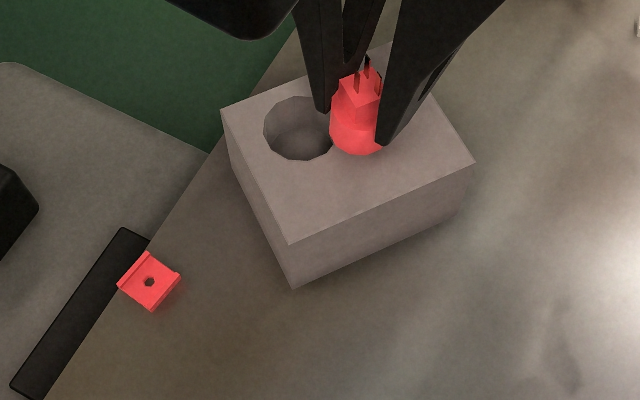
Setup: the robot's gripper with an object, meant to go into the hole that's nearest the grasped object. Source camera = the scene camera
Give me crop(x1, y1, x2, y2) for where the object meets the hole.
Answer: crop(240, 0, 570, 330)
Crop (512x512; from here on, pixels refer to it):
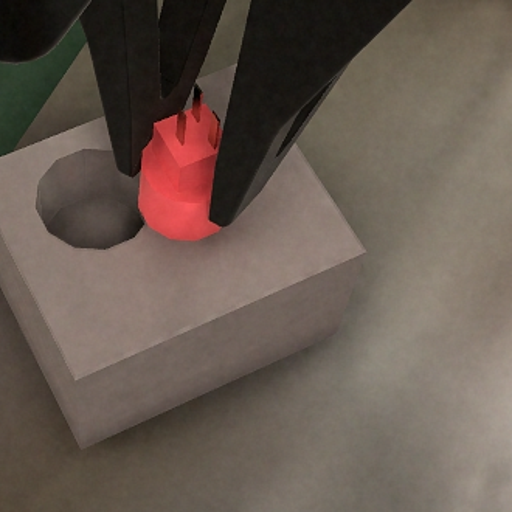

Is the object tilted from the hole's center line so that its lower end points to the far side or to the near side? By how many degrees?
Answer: 0°

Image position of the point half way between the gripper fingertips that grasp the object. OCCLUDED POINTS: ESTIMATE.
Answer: (186, 184)

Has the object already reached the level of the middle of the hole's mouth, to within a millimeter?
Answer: Yes

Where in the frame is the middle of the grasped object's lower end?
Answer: (184, 202)

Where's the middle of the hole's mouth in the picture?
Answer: (94, 198)

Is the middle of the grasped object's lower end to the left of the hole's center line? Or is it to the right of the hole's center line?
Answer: Right

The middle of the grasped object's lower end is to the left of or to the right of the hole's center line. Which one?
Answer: Right

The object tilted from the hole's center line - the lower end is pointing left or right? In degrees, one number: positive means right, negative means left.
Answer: -1

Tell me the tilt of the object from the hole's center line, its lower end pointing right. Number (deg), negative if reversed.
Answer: -1

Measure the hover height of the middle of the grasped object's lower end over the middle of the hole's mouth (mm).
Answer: 0.4

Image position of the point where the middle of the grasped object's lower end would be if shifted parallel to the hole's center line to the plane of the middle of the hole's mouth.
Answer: (184, 203)

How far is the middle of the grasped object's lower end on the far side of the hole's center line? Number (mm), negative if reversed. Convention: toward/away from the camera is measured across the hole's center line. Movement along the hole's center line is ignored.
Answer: -0.7

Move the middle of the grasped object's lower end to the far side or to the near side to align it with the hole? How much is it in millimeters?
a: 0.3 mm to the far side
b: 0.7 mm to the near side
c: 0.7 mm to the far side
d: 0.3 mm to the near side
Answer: c
